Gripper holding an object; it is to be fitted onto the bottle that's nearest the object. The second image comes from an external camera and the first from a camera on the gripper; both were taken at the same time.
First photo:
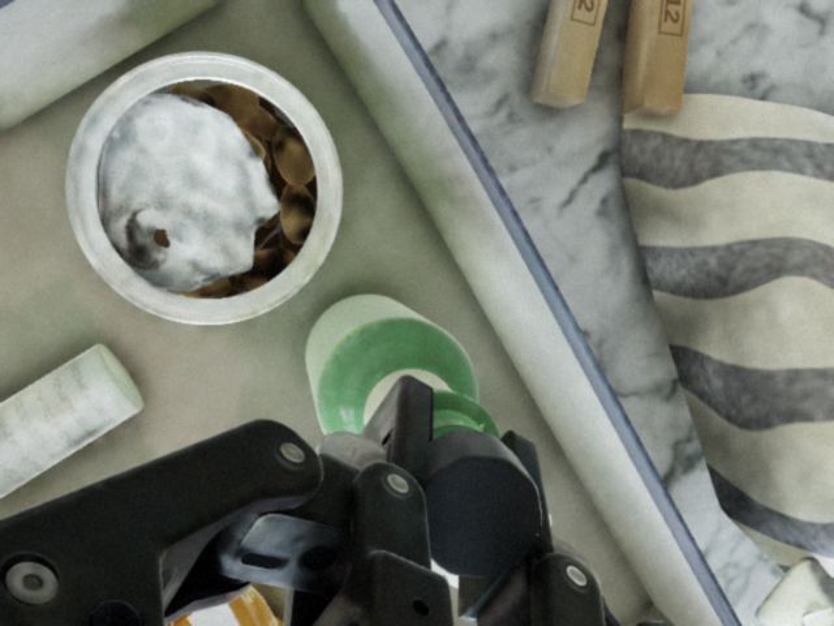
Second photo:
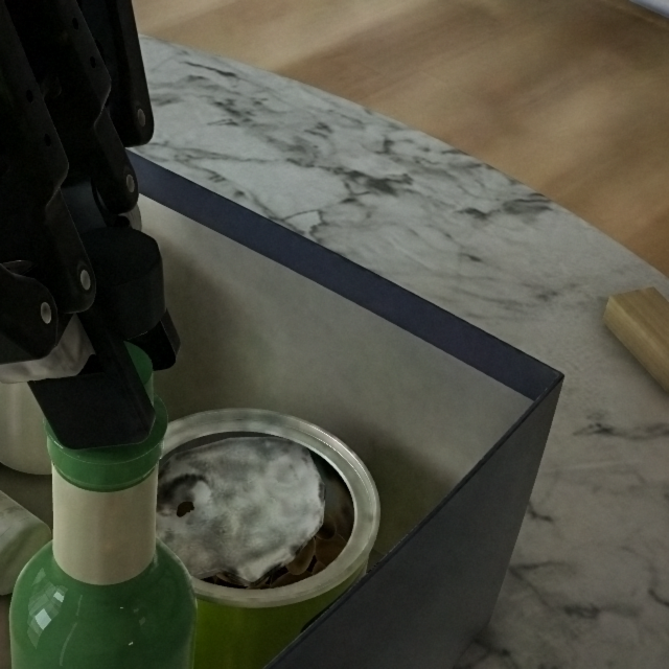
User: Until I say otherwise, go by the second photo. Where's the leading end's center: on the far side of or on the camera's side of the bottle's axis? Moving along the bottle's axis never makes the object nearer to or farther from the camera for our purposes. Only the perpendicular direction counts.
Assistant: Far side
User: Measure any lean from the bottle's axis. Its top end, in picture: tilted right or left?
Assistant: left
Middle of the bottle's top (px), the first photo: (453, 473)
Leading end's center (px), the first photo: (463, 486)
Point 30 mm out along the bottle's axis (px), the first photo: (487, 520)
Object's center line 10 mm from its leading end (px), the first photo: (472, 508)
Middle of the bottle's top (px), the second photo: (106, 366)
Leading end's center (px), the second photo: (113, 311)
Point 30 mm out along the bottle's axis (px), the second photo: (108, 256)
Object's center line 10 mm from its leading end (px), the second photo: (108, 273)
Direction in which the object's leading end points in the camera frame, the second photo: [-0.01, 0.78, 0.62]
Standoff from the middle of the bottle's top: 14.6 mm
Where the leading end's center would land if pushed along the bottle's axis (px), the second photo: (112, 362)
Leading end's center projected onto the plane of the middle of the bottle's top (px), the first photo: (449, 466)
